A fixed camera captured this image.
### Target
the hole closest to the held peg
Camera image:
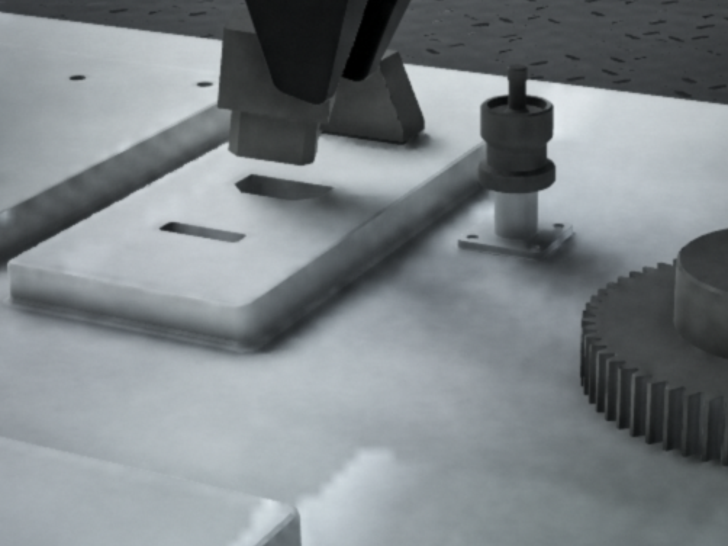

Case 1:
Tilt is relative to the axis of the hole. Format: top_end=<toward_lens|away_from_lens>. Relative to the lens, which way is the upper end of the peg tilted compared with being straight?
top_end=toward_lens

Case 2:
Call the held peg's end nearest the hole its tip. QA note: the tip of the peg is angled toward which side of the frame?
Left

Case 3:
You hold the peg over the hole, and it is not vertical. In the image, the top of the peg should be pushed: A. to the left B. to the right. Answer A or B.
A

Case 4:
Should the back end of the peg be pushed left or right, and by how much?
Left, 7°

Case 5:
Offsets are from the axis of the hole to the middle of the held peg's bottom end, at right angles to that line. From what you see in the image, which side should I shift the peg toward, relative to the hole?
The right

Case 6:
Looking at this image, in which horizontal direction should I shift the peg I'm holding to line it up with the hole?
To the right.
